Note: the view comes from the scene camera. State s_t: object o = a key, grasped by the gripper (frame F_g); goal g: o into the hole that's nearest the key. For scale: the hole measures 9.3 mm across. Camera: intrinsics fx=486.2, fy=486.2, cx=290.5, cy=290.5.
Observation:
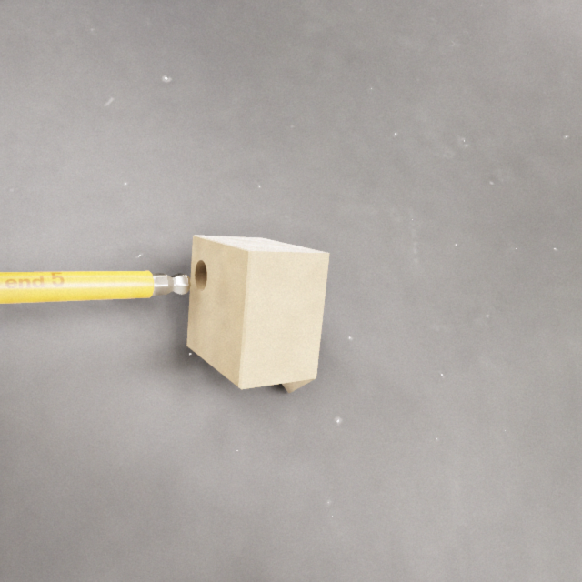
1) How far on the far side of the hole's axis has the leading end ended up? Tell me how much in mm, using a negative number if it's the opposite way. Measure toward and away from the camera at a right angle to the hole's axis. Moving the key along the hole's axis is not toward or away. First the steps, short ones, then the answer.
Leading end at (187, 283), hole at (200, 275)
Gap along the axis ≈ 2.4 mm
Pushed straight in, it lands at (195, 283)
Its miss has a component of 5.4 px away from the camera
Scale that way ≈ 1.3 px/mm
Offset = 5.4 / 1.3 = 4.2 mm
Answer: +4.2
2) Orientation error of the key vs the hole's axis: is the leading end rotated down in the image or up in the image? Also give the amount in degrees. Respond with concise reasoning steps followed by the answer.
Leading end at (187, 283)
30 mm back along its center line: (80, 285)
If it were straight, that would be at (80, 284)
The difference has a component of 1.1 px down in the image
At about 3.77 px/mm, that's 1.1 / 3.77 = 0.3 mm
Its tail end leans asin(0.3 / 30) = 1° that way, so its leading end points up in the image
Answer: 1 deg up
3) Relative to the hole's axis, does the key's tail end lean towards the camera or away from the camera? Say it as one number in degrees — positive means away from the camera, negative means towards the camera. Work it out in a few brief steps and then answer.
If it were straight, the key would be seen about 69° from end-on
It's seen about 68° from end-on
Its tail end leans 69 - 68 = 1° towards the camera, so its leading end points away from the camera
Answer: -1
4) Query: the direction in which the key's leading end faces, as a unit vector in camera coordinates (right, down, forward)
[0.83, -0.03, 0.56]
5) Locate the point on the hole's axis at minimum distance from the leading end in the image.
(193, 275)
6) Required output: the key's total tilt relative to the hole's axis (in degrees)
1
